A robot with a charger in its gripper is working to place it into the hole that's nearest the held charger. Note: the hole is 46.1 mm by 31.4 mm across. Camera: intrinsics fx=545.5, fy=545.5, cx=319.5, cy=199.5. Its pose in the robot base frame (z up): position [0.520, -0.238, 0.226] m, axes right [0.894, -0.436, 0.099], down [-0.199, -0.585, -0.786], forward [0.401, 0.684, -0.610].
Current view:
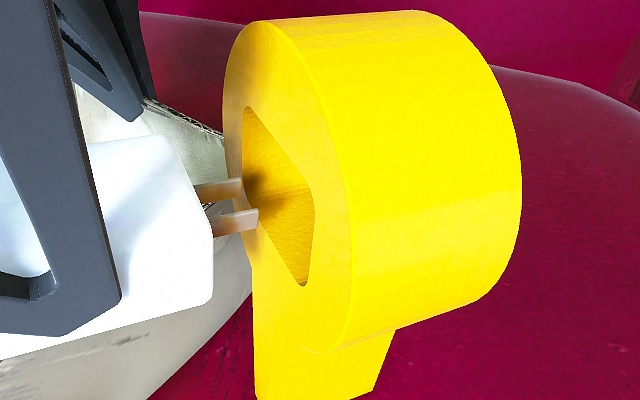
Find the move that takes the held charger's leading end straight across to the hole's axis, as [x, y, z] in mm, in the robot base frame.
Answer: [0.0, -1.2, 2.2]
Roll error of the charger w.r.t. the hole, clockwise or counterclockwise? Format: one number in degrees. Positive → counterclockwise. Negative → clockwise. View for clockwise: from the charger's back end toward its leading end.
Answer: -4
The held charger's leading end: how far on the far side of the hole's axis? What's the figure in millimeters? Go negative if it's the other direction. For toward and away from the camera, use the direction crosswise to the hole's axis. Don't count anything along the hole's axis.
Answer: 2.3
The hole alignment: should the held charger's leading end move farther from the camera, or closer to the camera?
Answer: Closer
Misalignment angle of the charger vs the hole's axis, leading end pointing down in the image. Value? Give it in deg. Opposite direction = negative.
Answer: 0
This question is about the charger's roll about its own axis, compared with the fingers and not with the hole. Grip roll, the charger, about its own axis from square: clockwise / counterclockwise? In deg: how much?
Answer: Clockwise, 1°
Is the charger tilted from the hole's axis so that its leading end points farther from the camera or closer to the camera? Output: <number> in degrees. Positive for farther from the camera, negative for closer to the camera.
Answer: 0
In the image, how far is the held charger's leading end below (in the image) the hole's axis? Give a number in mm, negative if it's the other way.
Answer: 1.0
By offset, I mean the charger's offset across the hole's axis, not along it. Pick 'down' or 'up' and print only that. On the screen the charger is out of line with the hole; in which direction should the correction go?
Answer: up
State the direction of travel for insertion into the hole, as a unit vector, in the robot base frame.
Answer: [1.00, 0.00, 0.00]
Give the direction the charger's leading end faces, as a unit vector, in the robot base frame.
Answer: [1.00, 0.00, -0.01]
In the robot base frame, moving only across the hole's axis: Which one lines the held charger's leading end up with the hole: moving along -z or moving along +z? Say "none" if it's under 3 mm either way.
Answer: none
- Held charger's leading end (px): (249, 201)
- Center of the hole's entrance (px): (272, 192)
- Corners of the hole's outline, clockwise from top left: (242, 96), (317, 195), (305, 298), (241, 191)
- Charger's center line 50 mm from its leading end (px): (31, 246)
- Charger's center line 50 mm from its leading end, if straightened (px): (32, 247)
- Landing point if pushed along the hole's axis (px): (270, 197)
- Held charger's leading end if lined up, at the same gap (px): (251, 197)
